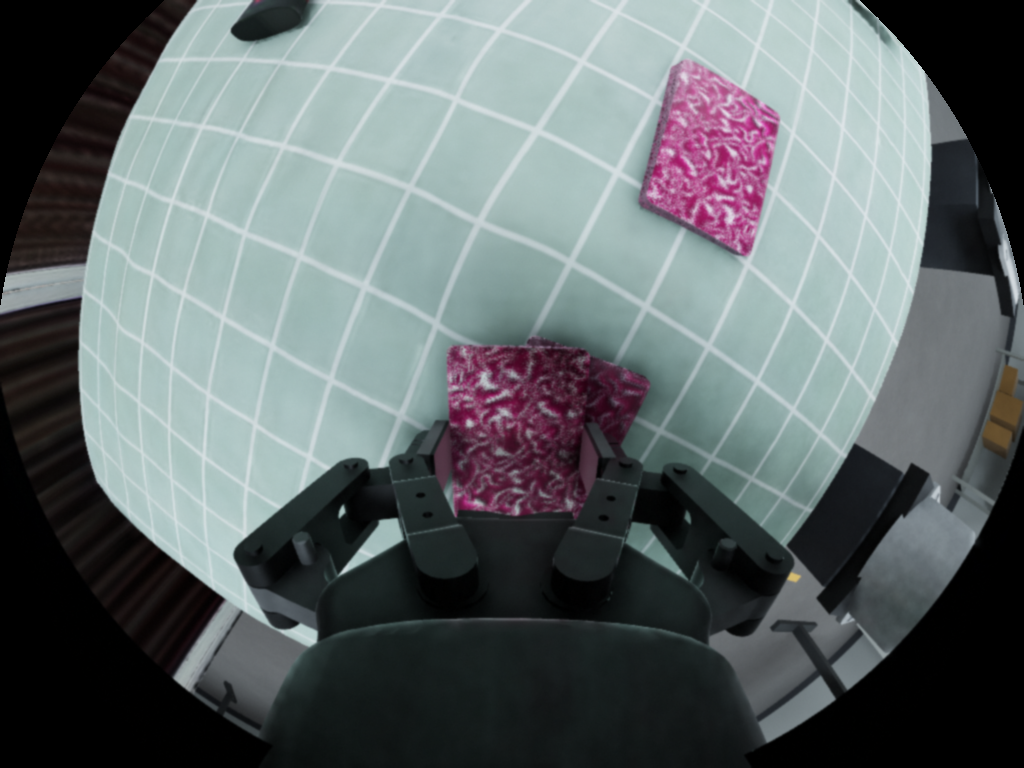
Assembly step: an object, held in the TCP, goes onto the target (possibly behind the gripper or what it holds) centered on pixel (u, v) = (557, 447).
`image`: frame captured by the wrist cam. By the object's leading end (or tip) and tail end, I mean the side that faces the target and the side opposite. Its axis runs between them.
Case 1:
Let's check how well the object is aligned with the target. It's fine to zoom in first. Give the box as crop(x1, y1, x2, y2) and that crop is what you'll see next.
crop(370, 270, 770, 670)
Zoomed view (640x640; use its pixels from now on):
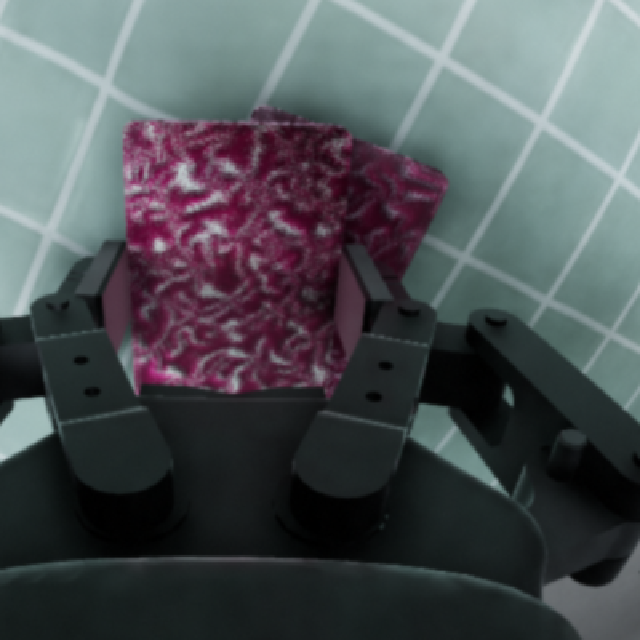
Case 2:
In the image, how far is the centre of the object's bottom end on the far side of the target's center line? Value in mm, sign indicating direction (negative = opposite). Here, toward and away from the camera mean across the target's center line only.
-7
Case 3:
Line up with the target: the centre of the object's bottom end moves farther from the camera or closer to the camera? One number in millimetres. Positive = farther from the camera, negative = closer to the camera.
7
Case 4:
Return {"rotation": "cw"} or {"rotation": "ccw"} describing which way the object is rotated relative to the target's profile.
{"rotation": "ccw"}
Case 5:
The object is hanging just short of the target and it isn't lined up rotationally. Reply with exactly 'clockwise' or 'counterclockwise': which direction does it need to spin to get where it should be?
clockwise
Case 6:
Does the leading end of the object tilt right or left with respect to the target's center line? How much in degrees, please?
1° right
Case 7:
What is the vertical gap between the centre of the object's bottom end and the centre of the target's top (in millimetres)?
3
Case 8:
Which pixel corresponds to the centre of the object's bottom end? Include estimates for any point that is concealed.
(232, 278)
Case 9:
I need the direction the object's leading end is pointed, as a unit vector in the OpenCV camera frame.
[0.01, -0.27, 0.96]
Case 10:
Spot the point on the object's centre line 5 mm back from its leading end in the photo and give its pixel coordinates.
(232, 286)
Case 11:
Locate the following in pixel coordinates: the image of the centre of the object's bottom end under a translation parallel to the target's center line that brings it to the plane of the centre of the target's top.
(232, 273)
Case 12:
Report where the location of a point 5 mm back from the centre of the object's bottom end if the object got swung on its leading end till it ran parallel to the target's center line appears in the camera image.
(233, 286)
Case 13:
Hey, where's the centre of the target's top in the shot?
(299, 283)
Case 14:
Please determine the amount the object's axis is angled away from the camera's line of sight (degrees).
25
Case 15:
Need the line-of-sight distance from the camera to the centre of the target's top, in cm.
16.5 cm
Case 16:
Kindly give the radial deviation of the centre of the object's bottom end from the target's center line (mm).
19
